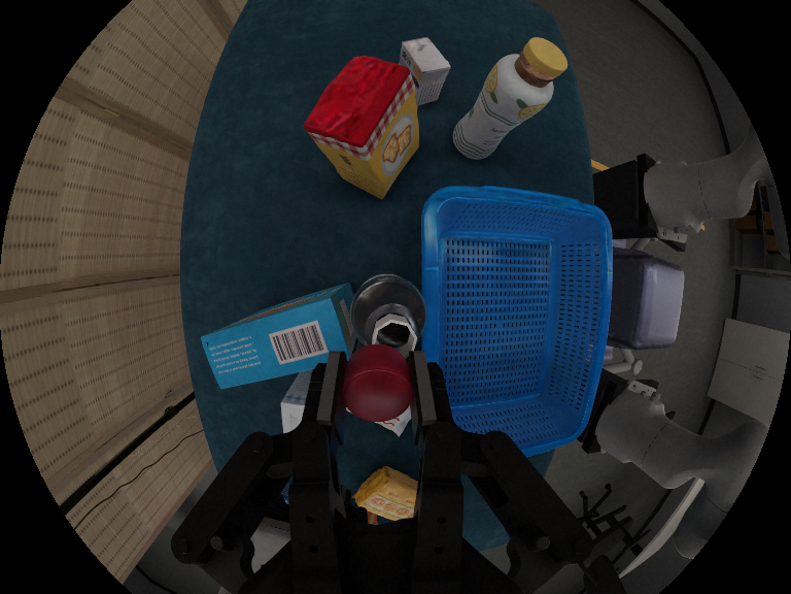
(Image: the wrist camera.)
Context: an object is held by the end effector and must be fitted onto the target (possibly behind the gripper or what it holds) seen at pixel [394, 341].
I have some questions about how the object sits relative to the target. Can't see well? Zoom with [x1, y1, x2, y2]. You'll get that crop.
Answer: [300, 310, 450, 460]
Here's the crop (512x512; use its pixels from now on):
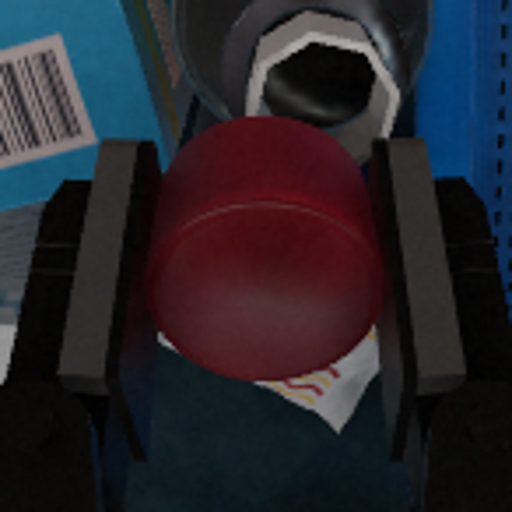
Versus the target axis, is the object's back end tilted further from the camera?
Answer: Yes
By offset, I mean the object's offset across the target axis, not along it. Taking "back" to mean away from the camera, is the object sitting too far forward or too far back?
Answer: too far back
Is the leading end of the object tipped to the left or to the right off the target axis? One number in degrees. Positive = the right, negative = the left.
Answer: 1
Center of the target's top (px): (323, 107)
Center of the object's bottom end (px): (263, 209)
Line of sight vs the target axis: 17°
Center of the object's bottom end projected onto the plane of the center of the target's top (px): (263, 166)
